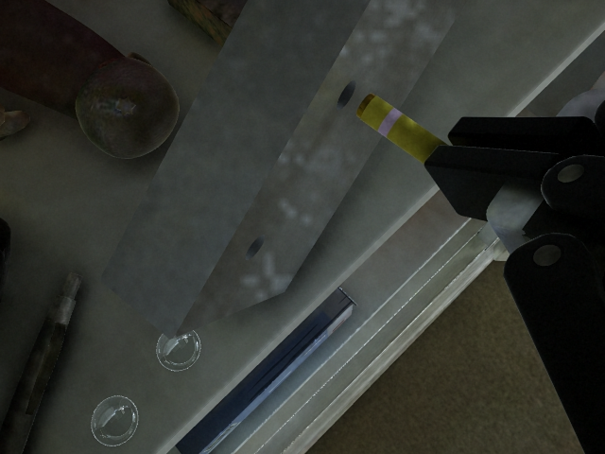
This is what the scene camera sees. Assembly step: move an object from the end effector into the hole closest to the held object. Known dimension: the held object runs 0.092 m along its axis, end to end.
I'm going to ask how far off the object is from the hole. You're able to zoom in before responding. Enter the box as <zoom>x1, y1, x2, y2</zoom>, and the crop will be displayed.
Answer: <zoom>310, 30, 460, 180</zoom>
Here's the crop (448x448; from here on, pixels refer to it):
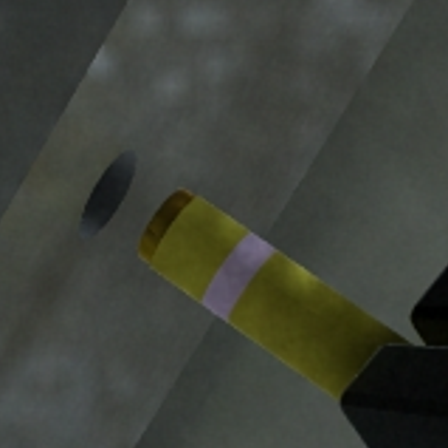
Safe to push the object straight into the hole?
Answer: No. Tilt the object's tail end 4° toward the top of the picture and 4° toward the viewer, pivoting on its leading end. Then slide it straight in.
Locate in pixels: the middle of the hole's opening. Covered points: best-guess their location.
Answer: [108, 194]
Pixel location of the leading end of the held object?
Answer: [158, 220]
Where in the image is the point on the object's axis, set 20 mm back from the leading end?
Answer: [328, 340]
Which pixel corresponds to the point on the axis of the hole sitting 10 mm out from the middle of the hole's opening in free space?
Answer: [193, 246]
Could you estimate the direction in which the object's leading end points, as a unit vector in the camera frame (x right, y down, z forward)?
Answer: [-0.78, -0.60, 0.17]
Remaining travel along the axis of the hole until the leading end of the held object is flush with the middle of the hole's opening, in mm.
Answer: 5.7 mm
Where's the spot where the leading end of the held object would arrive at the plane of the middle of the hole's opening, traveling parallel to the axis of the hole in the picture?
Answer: [110, 191]
